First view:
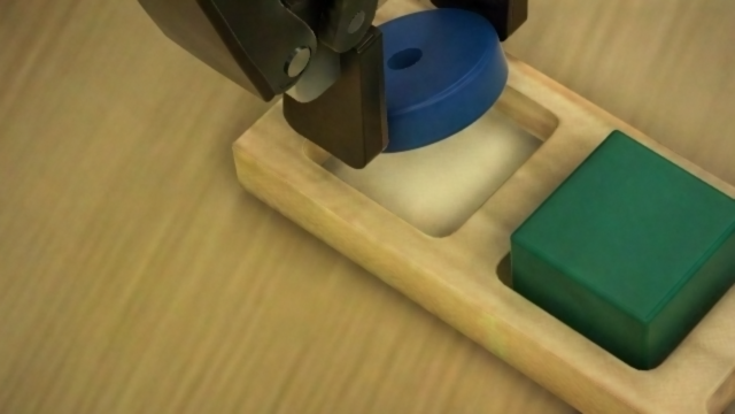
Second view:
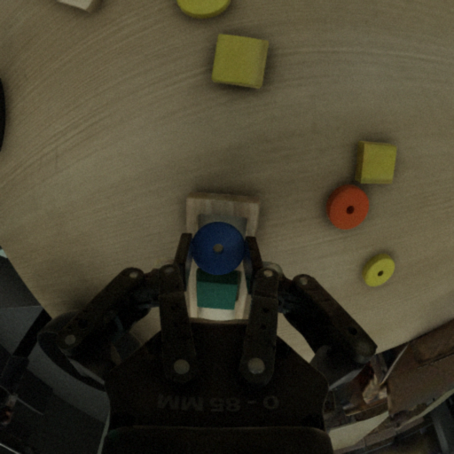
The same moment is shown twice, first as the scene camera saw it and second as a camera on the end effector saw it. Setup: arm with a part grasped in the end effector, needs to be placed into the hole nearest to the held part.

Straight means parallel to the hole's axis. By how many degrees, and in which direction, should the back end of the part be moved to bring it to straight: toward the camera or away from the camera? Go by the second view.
24°, away from the camera
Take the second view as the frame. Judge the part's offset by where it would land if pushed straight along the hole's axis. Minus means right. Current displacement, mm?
1.6 mm
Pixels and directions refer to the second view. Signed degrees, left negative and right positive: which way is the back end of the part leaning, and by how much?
+3°
